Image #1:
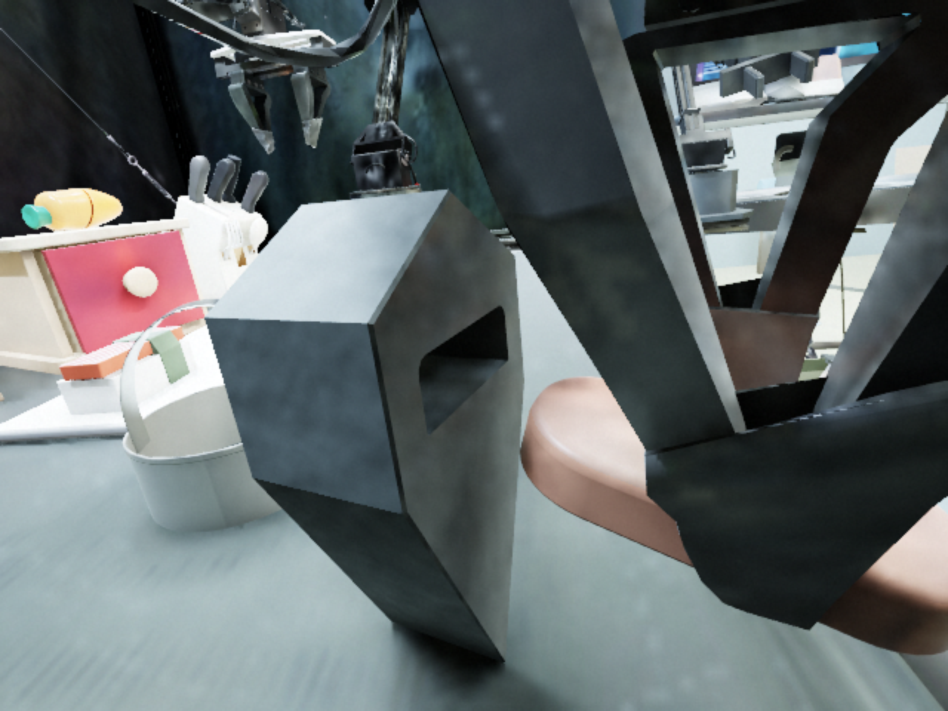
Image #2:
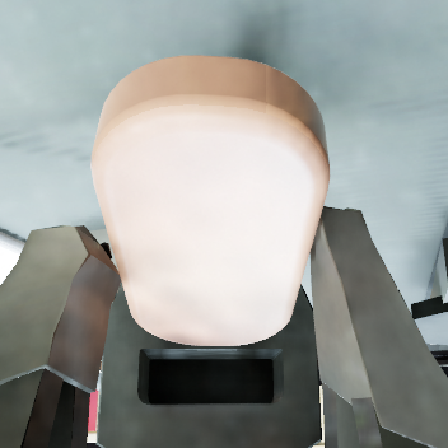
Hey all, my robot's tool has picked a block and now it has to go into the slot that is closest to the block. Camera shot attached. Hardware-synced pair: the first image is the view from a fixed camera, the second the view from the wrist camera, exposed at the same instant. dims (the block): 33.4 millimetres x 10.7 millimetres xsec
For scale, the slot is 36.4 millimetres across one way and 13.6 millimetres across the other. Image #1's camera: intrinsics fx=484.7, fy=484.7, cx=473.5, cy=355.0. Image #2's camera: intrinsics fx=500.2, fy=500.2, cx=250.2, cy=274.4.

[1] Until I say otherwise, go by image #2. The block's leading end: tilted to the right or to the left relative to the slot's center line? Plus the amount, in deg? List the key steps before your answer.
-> Leading end at (212, 328)
50 mm back along its center line: (212, 178)
If it were straight, that would be at (213, 261)
The difference has a component of 2.6 px to the left
At about 6.99 px/mm, that's 2.6 / 6.99 = 0.4 mm
Its tail end leans asin(0.4 / 50) = 0° that way
Answer: 0°
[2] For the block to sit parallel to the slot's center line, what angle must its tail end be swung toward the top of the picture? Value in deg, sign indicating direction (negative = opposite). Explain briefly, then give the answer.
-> Leading end at (212, 328)
50 mm back along its center line: (212, 178)
If it were straight, that would be at (213, 261)
The difference has a component of 88.0 px toward the top of the picture
At about 6.46 px/mm, that's 88.0 / 6.46 = 13.6 mm
Its tail end leans asin(13.6 / 50) = 16° that way, so its leading end points toward the bottom of the picture
Answer: -16
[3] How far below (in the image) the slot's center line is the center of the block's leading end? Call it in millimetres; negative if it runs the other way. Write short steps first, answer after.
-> Leading end at (212, 328), slot at (211, 375)
Gap along the axis ≈ 12.0 mm
Pushed straight in, it lands at (212, 336)
Its miss has a component of 39.3 px toward the top of the picture
Scale that way ≈ 3.96 px/mm
Offset = 39.3 / 3.96 = 9.9 mm
Answer: -9.9
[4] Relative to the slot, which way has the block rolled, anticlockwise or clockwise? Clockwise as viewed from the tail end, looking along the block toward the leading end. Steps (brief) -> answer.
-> Across its leading end, its midline runs from (176, 327) to (247, 328)
Matched to the slot, that would run from (176, 328) to (247, 328)
So it's rolled about 2° clockwise
Answer: Clockwise
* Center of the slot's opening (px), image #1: (471, 360)
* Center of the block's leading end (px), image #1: (532, 413)
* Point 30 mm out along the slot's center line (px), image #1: (631, 371)
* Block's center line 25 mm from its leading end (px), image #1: (667, 463)
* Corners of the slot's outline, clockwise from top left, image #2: (139, 348), (282, 348), (284, 403), (136, 404)
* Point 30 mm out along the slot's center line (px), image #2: (212, 361)
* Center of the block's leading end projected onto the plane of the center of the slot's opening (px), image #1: (476, 406)
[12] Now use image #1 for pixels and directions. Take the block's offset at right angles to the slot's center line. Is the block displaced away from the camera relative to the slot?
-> Yes
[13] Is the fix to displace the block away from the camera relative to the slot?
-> No
